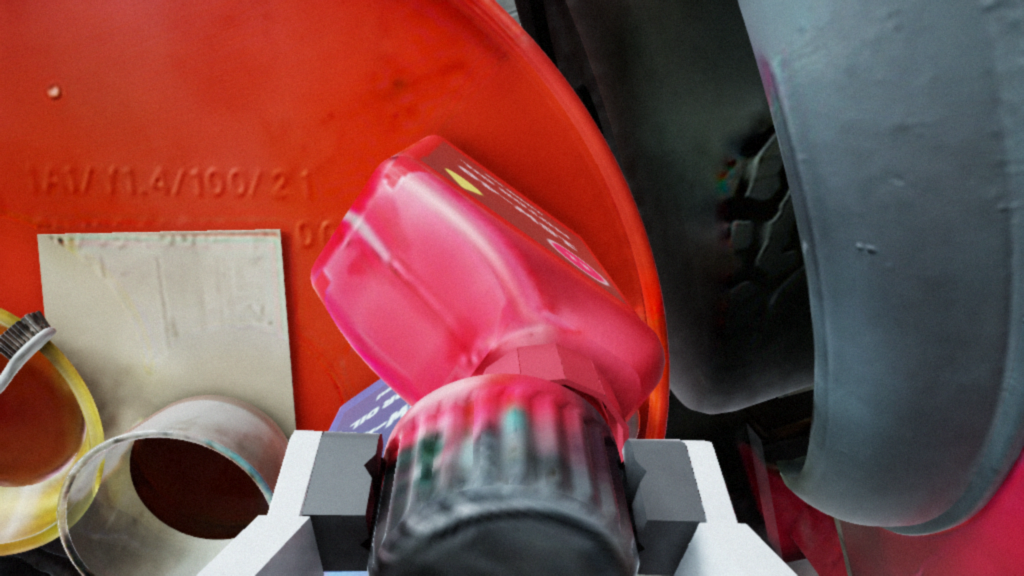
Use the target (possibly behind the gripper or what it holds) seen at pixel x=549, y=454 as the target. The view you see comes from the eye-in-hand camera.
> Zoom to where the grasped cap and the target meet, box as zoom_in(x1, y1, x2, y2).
zoom_in(280, 86, 770, 576)
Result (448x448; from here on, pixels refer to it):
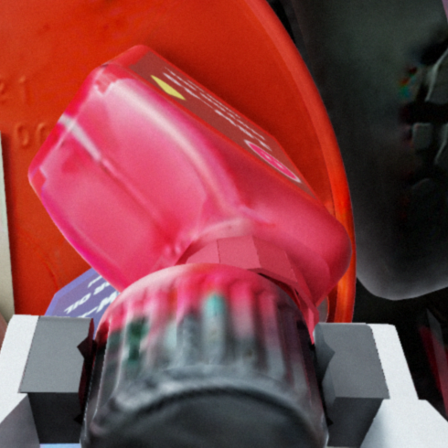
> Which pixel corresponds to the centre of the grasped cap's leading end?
(202, 354)
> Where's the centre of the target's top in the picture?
(246, 336)
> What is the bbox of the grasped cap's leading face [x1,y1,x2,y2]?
[94, 263, 310, 432]
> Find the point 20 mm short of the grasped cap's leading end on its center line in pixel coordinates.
(204, 432)
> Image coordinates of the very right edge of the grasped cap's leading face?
(310, 343)
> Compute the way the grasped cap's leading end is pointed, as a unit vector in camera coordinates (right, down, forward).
[-0.03, -0.42, 0.90]
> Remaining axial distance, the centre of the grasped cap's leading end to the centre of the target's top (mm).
27.1 mm
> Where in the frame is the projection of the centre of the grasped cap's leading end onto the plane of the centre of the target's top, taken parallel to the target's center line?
(199, 294)
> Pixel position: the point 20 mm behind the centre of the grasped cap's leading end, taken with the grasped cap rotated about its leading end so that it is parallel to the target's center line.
(205, 418)
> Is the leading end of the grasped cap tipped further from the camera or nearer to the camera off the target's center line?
Nearer
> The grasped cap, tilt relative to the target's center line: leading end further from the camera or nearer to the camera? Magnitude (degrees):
Nearer, 9 degrees
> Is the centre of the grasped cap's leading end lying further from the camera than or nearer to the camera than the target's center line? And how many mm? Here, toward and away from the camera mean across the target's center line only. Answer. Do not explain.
Nearer, 13.4 mm
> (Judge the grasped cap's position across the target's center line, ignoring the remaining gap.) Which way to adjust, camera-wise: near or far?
Far.
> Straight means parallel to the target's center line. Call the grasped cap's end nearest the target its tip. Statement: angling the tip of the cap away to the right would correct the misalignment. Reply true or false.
false
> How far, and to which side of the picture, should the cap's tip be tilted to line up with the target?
2° to the left
